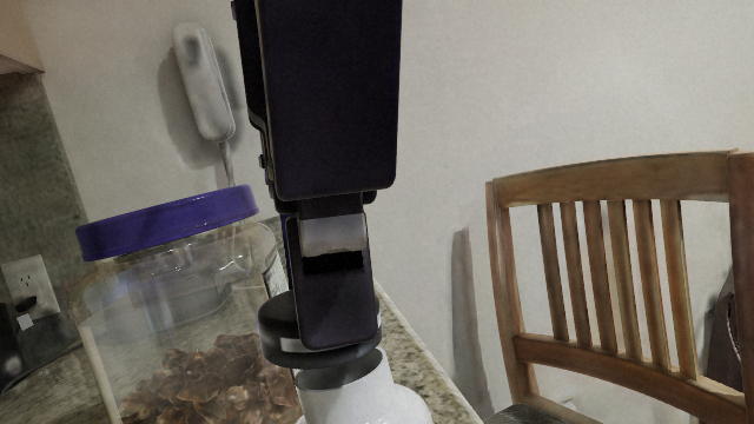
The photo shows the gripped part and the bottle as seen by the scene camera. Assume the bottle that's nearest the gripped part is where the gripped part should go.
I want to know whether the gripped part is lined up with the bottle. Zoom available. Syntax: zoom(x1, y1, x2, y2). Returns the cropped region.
zoom(230, 214, 440, 424)
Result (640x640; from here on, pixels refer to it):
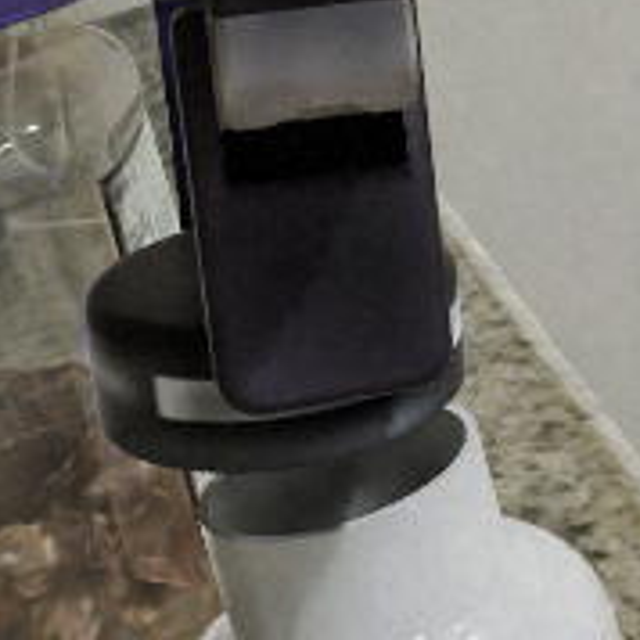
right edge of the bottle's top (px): (475, 418)
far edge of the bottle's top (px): (322, 414)
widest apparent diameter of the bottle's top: 293 px
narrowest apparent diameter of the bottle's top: 115 px
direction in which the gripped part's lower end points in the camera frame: [0.08, 0.98, 0.16]
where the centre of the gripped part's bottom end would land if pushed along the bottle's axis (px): (306, 466)
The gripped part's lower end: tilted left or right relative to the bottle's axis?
left
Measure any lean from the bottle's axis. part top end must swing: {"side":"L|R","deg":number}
{"side":"L","deg":9.3}
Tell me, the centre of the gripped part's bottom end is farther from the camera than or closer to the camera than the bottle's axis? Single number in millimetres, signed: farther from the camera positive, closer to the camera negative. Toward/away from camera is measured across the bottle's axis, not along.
2
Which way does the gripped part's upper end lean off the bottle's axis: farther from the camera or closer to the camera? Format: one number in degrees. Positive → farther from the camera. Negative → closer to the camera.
-4.5
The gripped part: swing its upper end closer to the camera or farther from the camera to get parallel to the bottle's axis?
farther
